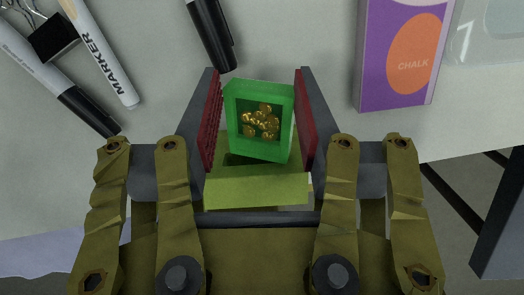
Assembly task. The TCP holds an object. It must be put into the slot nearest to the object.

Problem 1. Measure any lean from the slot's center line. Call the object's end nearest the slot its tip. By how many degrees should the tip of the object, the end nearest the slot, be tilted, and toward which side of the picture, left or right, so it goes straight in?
4° to the right
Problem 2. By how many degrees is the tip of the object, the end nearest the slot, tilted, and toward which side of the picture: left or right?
4° to the left
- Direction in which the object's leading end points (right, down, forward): [0.00, 0.74, 0.68]
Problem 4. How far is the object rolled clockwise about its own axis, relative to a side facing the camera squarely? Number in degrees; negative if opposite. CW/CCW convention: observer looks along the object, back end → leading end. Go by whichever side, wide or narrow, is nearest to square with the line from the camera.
+16
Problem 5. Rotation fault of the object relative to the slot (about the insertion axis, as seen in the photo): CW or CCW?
CW
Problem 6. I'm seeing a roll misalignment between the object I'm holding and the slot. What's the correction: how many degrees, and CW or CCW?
16° CCW
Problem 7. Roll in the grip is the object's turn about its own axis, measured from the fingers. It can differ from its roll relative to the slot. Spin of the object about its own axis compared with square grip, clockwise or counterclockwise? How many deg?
17° clockwise
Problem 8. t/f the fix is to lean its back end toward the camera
false
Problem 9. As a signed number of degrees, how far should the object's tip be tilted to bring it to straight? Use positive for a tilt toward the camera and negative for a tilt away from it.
+10°
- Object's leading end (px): (260, 151)
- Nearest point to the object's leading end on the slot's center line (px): (251, 152)
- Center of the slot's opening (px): (252, 157)
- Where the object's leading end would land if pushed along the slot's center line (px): (261, 156)
